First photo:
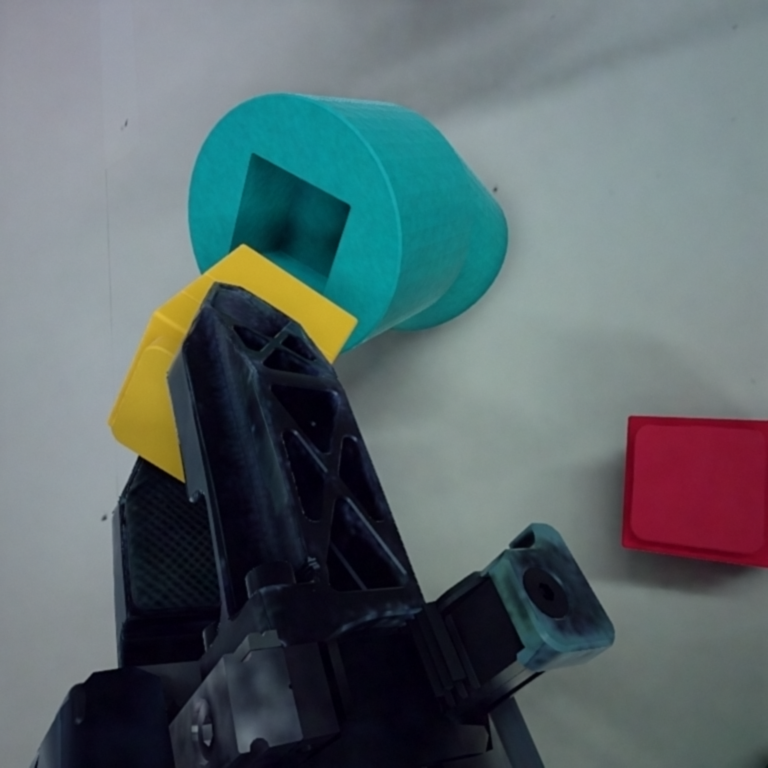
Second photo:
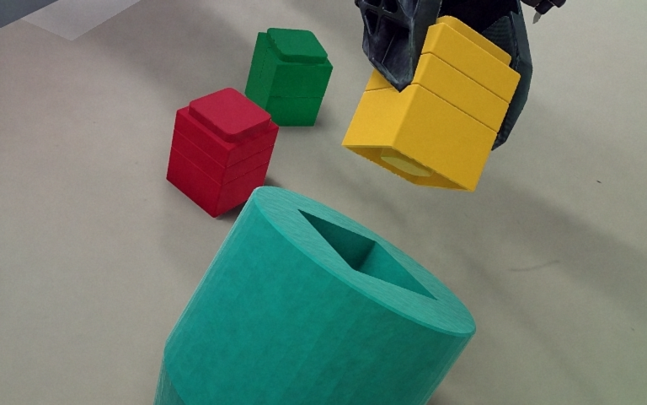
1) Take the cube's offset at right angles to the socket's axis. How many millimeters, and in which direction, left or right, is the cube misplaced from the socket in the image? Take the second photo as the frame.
4 mm, left

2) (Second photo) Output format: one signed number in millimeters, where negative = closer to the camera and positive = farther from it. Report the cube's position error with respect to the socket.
23

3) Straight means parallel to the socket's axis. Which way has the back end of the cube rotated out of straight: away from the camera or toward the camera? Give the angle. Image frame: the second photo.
Away from the camera, 15°

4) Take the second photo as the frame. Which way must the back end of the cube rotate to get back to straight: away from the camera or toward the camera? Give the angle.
Toward the camera, 15°

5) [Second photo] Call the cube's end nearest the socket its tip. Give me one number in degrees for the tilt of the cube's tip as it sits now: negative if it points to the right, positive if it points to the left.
-10°

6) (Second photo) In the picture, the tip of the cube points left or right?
right
